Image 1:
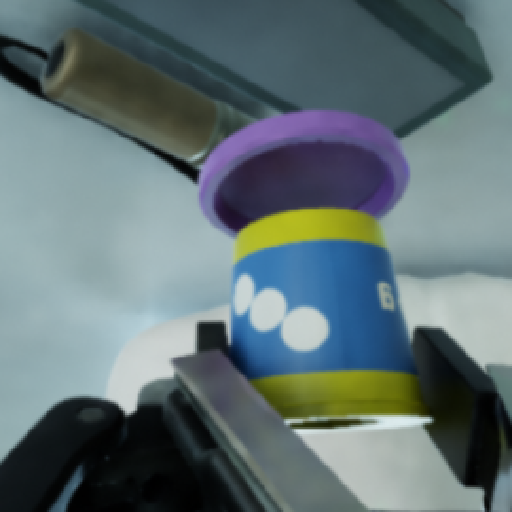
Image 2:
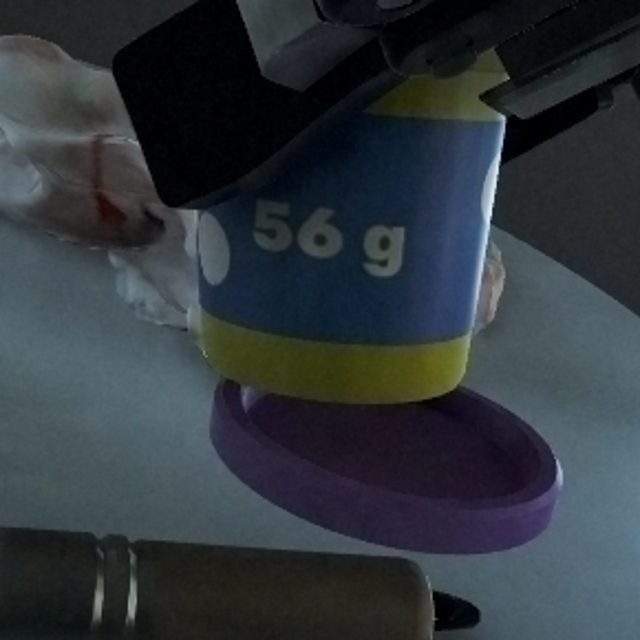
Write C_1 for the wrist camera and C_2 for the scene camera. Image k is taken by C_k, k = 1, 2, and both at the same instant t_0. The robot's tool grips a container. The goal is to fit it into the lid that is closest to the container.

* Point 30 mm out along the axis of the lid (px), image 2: (447, 223)
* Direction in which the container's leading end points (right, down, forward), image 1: [-0.03, -0.93, 0.36]
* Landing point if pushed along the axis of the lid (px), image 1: (305, 219)
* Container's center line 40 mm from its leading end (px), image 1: (322, 395)
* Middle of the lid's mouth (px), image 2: (393, 423)

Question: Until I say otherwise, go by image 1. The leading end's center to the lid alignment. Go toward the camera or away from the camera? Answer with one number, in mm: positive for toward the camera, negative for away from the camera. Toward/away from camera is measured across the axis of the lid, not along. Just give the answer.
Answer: 10.8

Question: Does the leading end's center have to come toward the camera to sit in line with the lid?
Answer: Yes

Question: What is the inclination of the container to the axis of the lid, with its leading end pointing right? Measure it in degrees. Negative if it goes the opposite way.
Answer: 2

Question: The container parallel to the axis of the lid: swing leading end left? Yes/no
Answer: Yes
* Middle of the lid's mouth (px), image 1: (302, 197)

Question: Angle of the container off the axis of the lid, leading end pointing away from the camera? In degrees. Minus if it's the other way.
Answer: -10
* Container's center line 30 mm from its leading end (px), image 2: (353, 157)
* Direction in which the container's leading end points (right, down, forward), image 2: [-0.10, 0.98, 0.20]
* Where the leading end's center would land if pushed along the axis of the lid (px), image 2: (326, 397)
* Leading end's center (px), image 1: (307, 235)
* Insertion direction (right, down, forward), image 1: [-0.03, -0.86, 0.52]
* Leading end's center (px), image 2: (334, 366)
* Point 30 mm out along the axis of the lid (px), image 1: (317, 308)

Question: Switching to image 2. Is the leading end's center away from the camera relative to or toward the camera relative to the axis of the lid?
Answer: Away
